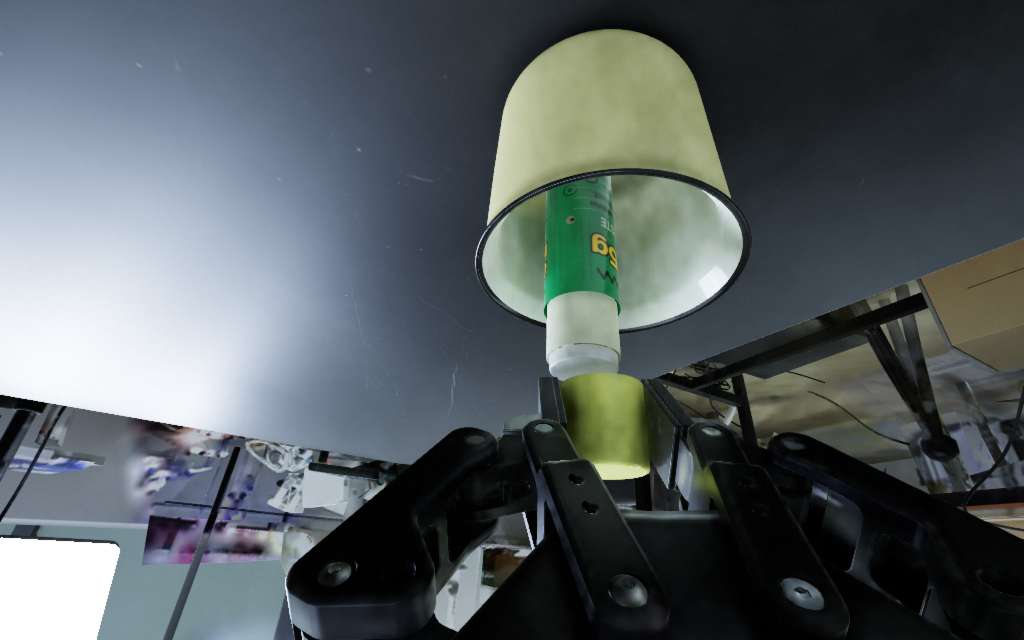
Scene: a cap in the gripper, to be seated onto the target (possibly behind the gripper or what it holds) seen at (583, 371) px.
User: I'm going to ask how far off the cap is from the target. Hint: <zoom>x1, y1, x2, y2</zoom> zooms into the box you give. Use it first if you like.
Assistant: <zoom>530, 290, 730, 490</zoom>
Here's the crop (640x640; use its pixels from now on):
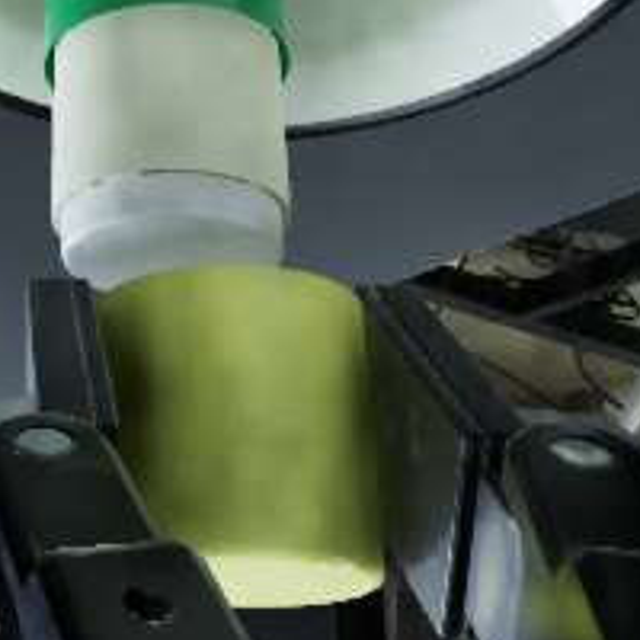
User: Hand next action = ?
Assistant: Shift the cap 6 mm left and 5 mm closer to the camera. Then push it straight on.
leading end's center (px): [224, 313]
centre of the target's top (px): [171, 262]
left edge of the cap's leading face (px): [91, 314]
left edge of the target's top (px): [60, 263]
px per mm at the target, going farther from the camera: 3.5
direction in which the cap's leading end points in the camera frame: [0.05, -0.88, 0.47]
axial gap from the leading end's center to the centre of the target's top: 4 mm
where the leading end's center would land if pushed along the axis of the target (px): [223, 278]
